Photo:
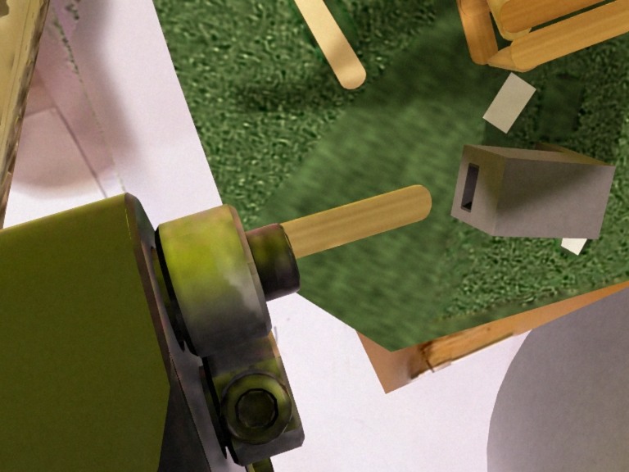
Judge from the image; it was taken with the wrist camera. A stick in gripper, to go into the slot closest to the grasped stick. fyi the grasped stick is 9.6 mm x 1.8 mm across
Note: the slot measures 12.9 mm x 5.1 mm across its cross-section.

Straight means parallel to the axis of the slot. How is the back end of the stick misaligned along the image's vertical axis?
Tilted down

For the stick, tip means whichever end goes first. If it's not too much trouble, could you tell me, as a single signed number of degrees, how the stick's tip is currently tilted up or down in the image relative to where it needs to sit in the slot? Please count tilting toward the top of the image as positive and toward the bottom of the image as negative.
+17°

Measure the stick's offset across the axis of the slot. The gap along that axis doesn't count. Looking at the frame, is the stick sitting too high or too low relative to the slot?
Too low

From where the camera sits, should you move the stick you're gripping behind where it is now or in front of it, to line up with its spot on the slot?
Behind
